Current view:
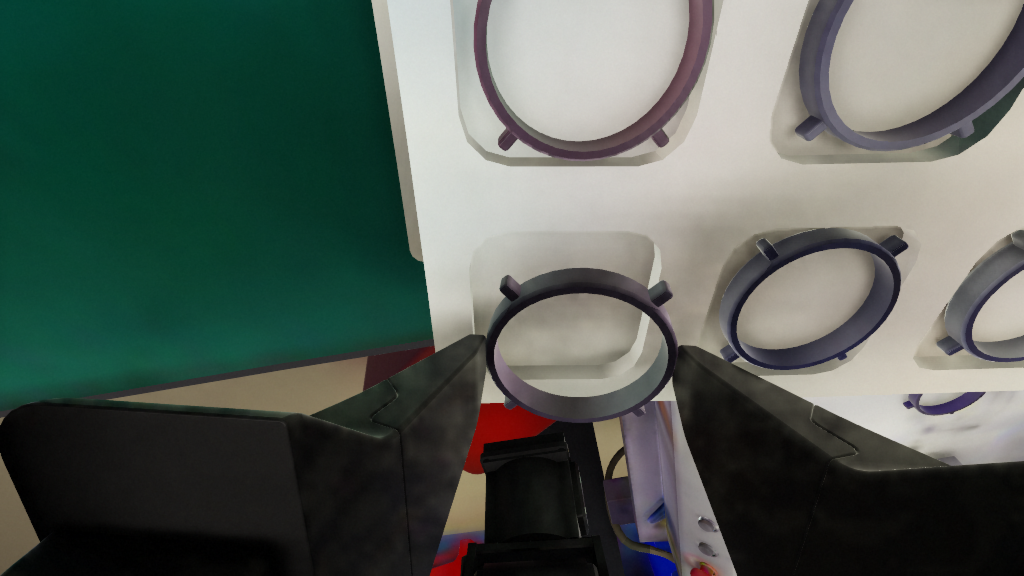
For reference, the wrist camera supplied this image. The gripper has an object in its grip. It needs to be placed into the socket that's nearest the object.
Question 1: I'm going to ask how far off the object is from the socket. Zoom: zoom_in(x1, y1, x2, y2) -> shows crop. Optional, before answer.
zoom_in(380, 80, 790, 490)
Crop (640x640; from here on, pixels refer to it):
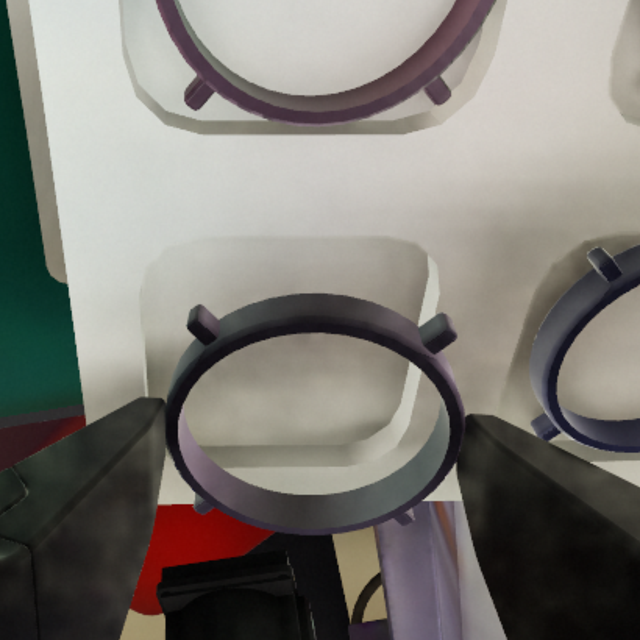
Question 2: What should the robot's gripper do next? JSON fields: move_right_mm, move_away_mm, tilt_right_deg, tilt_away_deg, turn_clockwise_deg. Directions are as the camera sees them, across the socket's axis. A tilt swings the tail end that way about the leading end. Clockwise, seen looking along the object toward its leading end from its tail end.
{"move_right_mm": -2.7, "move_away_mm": 0.2, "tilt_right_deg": 6, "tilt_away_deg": 1, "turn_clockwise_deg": 0}
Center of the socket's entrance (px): [284, 363]
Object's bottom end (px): [309, 408]
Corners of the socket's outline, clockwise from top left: [134, 233], [454, 233], [399, 466], [147, 469]
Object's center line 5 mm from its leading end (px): [310, 430]
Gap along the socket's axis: 13.2 mm
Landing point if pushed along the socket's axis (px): [298, 360]
